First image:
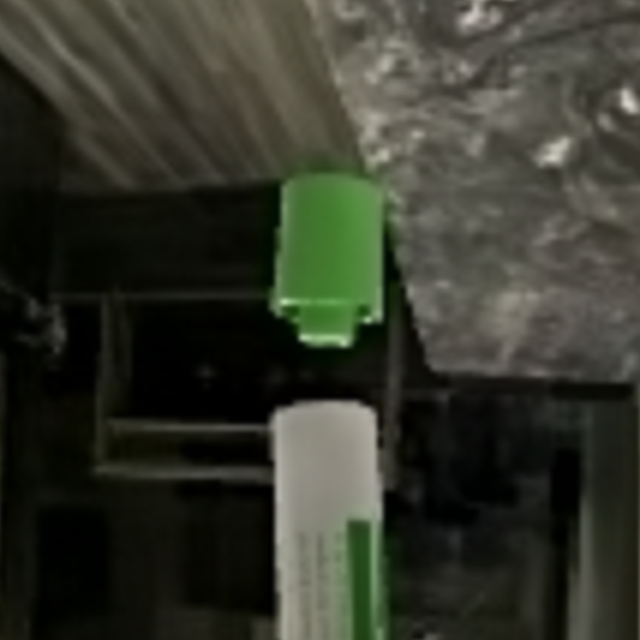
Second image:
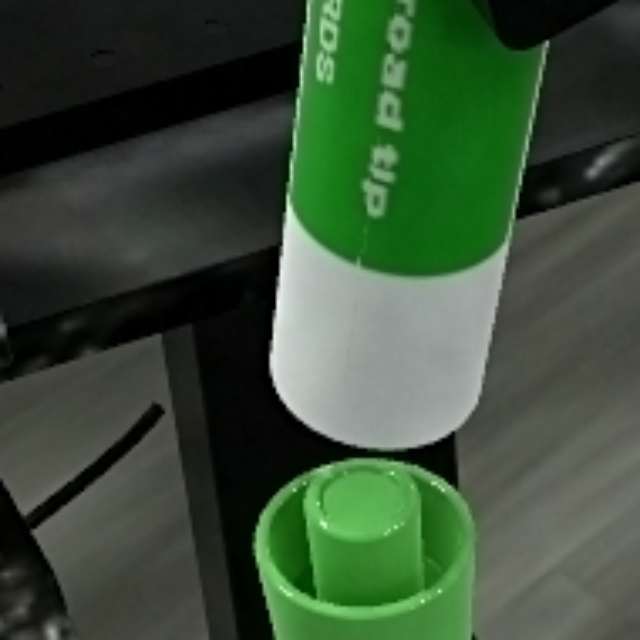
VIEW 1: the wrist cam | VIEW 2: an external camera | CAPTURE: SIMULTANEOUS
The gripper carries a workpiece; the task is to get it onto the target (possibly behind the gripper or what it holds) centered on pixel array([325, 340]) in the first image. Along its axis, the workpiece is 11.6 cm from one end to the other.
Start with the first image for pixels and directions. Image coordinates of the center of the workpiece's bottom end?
(323,413)
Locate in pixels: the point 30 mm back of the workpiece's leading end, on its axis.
(332,594)
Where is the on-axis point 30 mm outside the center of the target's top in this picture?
(316,518)
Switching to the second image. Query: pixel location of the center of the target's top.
(361,495)
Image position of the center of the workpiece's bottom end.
(375,378)
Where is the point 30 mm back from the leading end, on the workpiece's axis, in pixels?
(419,85)
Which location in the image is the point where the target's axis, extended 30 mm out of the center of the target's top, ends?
(339,219)
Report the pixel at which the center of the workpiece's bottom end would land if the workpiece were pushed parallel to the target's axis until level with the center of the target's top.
(383,487)
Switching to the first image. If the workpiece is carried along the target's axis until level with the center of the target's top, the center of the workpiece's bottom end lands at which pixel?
(327,338)
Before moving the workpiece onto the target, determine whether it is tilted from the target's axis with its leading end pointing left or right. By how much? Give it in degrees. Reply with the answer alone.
Left, 6 degrees
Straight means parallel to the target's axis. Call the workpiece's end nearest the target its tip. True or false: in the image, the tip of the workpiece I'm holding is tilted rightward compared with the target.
False
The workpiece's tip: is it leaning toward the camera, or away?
away
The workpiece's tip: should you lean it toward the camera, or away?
toward
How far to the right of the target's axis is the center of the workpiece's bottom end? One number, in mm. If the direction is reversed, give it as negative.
0.3
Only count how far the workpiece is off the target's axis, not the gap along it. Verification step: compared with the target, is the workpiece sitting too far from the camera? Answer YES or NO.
NO
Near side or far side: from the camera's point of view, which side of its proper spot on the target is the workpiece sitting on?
Near side
